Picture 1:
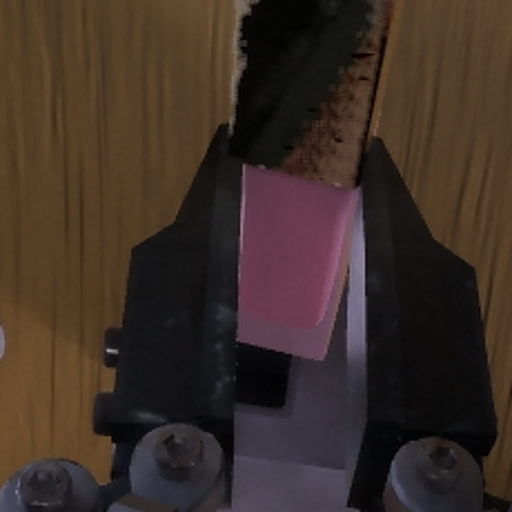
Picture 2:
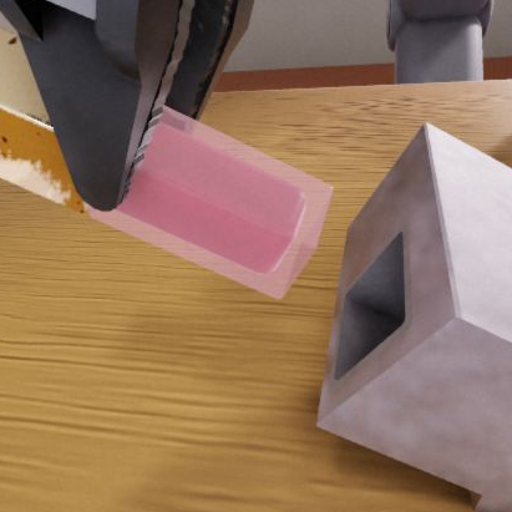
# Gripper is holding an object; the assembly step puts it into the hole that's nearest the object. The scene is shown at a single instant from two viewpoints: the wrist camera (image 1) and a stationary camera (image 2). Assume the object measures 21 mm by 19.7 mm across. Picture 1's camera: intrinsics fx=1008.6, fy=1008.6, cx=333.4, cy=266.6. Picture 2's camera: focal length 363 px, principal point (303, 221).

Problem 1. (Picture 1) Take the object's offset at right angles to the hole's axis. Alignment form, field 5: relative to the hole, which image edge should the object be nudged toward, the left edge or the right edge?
Left edge
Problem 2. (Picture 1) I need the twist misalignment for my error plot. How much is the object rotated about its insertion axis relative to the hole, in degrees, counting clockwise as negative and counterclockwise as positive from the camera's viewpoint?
-6°
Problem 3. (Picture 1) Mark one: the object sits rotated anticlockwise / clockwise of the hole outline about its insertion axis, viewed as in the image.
clockwise
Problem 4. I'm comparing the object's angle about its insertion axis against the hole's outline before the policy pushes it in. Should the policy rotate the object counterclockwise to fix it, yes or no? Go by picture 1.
Yes.
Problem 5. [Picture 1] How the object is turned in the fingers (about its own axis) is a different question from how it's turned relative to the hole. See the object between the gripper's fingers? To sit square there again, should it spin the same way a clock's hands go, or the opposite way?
It should spin the opposite way to a clock's hands, by 13°.
